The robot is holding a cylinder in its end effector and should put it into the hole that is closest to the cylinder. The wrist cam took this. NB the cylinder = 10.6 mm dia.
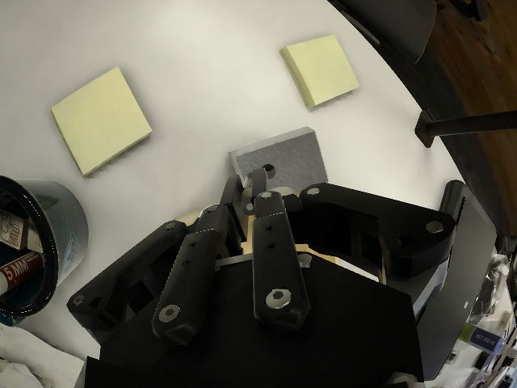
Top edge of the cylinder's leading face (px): [253, 171]
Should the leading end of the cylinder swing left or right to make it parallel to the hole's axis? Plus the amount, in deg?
0°
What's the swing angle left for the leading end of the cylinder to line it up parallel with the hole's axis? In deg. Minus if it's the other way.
0
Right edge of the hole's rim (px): [275, 171]
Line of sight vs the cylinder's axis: 18°
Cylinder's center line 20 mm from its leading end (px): [251, 190]
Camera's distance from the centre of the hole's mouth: 18.9 cm
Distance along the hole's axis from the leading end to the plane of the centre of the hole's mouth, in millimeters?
Can't tell exactly from nearly end-on: about 8 to 28 mm. A look from the side would help.
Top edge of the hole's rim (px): [268, 164]
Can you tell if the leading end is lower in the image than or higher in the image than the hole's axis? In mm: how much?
1.0 mm lower
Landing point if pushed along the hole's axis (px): [254, 173]
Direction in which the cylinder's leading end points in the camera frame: [0.02, -0.36, 0.93]
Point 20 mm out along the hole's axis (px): [268, 179]
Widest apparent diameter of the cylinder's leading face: 16 px
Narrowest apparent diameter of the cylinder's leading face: 15 px
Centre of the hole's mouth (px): [267, 171]
